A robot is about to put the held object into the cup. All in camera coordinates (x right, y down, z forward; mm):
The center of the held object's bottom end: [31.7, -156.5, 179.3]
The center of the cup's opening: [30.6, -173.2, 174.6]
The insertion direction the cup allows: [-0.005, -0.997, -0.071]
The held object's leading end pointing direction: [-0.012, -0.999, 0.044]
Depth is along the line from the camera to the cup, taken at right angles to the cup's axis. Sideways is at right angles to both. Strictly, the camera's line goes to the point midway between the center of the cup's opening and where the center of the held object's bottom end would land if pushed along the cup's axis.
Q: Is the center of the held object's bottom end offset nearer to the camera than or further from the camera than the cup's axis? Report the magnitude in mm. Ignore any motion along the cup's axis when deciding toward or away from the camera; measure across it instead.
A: further, 3.7 mm
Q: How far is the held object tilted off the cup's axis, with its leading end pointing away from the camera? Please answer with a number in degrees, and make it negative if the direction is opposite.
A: 6
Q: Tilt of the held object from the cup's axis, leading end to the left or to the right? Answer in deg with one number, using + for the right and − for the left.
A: -2
